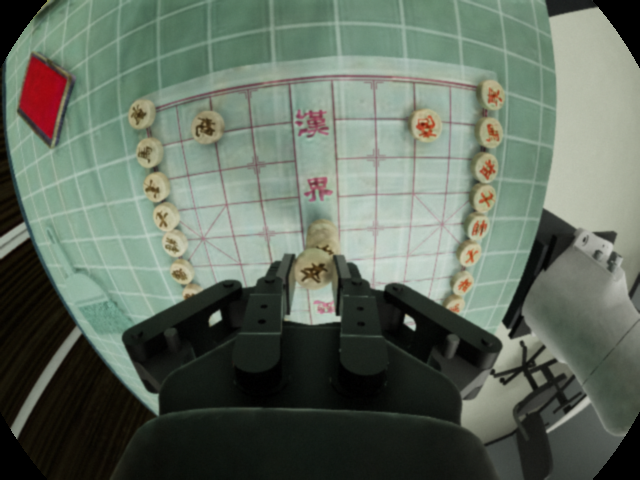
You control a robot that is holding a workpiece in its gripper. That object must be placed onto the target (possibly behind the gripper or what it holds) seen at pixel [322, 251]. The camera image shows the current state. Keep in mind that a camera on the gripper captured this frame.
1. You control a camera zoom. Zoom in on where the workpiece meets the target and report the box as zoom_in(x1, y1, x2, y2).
zoom_in(280, 220, 380, 320)
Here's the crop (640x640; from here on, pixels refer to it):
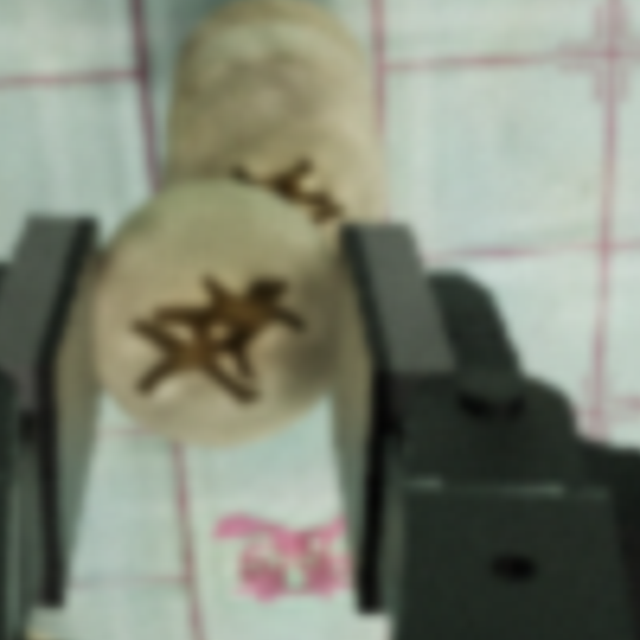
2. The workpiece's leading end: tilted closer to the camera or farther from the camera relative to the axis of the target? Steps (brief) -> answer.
If it were straight, the workpiece would be seen about 33° from end-on
It's seen about 23° from end-on
Its rear end leans 33 - 23 = 10° closer to the camera, so its leading end points farther from the camera
Answer: farther
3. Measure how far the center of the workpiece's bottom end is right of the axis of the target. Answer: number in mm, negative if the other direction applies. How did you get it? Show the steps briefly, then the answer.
Leading end at (217, 295), target at (274, 200)
Gap along the axis ≈ 19.7 mm
Pushed straight on, it lands at (222, 196)
Its miss has a component of 52.6 px left
Scale that way ≈ 9.09 px/mm
Offset = 52.6 / 9.09 = 5.8 mm
Answer: -5.8
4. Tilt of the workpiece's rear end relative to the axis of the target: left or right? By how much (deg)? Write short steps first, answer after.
Leading end at (217, 295)
10 mm back along its center line: (216, 336)
If it were straight, that would be at (214, 353)
The difference has a component of 1.3 px right
At about 10.66 px/mm, that's 1.3 / 10.66 = 0.1 mm
Its rear end leans asin(0.1 / 10) = 1° that way, so its leading end points left
Answer: right, 1°
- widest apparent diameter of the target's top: 225 px
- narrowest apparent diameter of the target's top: 192 px
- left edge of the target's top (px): (161, 198)
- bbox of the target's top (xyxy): [162, 101, 386, 294]
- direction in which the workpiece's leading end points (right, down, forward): [-0.01, -0.28, 0.96]
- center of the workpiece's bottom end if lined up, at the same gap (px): (275, 299)
